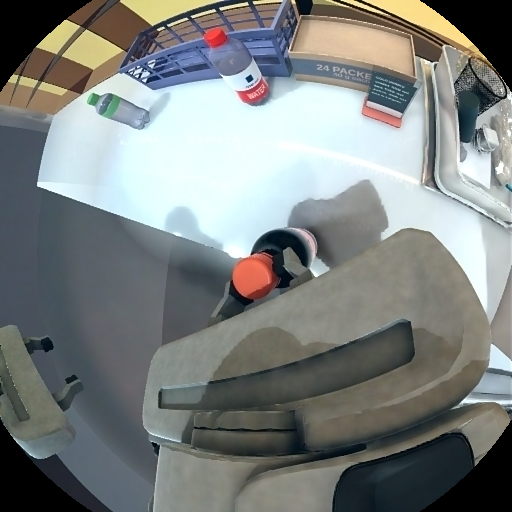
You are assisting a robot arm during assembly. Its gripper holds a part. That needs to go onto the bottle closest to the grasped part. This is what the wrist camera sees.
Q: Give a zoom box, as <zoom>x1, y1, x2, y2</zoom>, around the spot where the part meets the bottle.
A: <zoom>210, 220, 310, 320</zoom>
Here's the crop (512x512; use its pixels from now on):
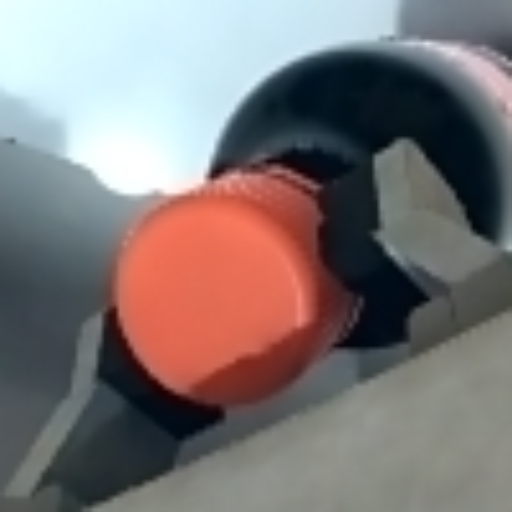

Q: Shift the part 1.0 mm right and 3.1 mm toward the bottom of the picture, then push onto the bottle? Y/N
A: No. That move goes the wrong way. Tilt the part's rear end 3° right, pivoting on its leading end. Move the part 1.0 mm right and 3.1 mm toward the top of the picture. Then push it straight on.

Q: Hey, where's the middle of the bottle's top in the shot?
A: (277, 246)

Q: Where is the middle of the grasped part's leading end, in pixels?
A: (266, 269)

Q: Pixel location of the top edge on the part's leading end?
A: (266, 166)

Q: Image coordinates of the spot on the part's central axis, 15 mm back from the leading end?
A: (228, 293)

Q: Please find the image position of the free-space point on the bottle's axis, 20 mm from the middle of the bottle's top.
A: (234, 273)

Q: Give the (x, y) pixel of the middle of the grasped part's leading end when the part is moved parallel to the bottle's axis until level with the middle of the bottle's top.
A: (271, 266)

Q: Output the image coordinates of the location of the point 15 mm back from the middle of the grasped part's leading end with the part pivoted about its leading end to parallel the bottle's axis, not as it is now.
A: (233, 291)
